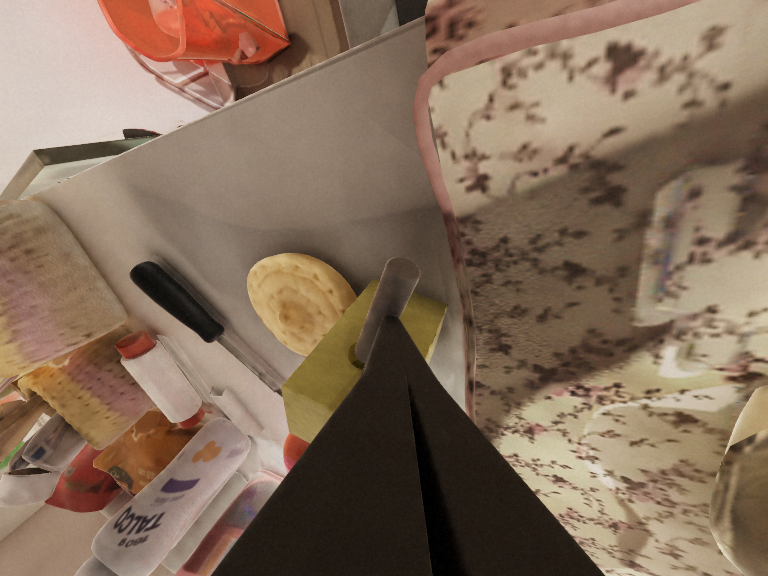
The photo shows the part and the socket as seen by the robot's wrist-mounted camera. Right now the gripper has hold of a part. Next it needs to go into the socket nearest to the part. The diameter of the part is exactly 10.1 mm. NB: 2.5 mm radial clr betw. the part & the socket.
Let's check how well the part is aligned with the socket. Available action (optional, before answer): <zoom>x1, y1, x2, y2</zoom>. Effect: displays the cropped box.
<zoom>320, 270, 470, 420</zoom>
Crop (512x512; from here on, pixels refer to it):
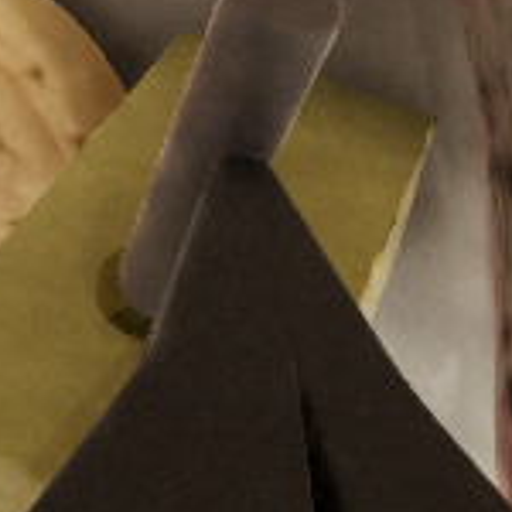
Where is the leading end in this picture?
(160, 287)
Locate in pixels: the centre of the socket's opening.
(161, 287)
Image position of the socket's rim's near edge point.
(155, 342)
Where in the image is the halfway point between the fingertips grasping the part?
(225, 202)
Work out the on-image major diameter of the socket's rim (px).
134 px
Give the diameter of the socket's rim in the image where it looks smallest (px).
104 px
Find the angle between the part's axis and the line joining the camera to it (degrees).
35°
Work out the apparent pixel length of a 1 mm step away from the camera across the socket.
6.8
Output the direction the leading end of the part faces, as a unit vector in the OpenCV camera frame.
[-0.27, 0.69, 0.67]
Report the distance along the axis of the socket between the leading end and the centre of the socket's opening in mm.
2.0 mm
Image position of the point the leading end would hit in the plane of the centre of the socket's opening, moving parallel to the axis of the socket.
(159, 299)
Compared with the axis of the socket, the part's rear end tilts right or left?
Right
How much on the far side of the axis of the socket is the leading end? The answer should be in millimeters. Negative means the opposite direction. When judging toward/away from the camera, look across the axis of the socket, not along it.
-1.7
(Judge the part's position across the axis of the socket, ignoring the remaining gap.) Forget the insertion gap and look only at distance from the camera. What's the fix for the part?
Move it away from the camera.
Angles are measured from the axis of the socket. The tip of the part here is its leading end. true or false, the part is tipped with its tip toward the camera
false
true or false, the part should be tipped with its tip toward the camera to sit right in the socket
true
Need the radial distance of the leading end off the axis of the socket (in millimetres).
1.7 mm
